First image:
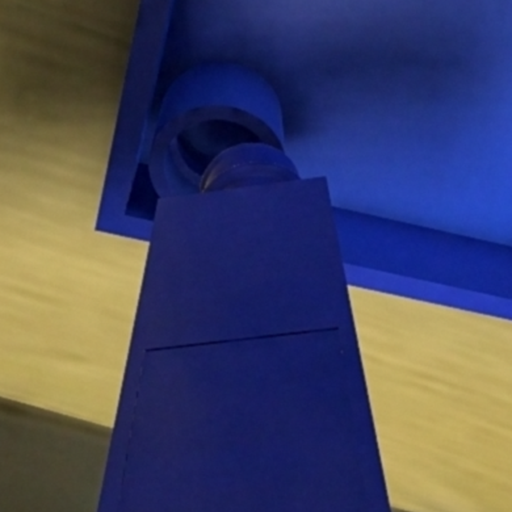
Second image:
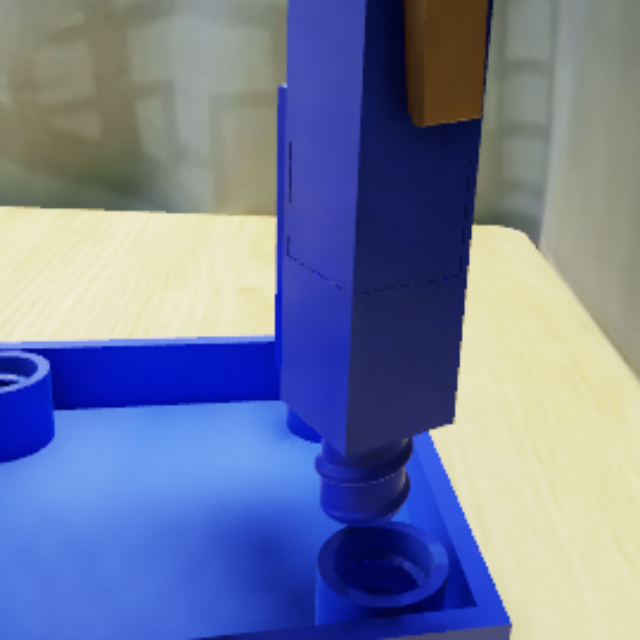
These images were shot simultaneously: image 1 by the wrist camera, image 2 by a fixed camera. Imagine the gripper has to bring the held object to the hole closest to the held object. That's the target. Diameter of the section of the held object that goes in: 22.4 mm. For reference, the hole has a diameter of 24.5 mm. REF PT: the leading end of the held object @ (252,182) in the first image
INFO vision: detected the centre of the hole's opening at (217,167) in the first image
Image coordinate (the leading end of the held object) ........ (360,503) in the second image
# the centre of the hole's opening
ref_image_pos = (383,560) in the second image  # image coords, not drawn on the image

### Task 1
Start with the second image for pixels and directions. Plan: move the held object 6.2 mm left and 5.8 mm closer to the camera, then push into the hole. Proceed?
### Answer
No. That move goes the wrong way. Shift the held object 6.2 mm right and 5.8 mm closer to the camera. Then push it straight in.
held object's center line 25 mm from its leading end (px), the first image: (253,255)
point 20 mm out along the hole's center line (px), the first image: (213,216)
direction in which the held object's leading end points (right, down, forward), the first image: [0.02, -0.44, 0.90]
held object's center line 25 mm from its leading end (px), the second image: (366,411)
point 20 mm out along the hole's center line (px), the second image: (388,489)
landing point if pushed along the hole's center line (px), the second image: (358,543)
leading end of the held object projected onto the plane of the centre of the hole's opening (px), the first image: (251,155)
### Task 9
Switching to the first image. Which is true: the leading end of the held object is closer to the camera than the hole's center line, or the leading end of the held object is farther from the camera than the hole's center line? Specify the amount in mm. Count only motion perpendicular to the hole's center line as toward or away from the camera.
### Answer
3.4 mm closer
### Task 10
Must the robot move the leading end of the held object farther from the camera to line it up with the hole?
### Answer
yes
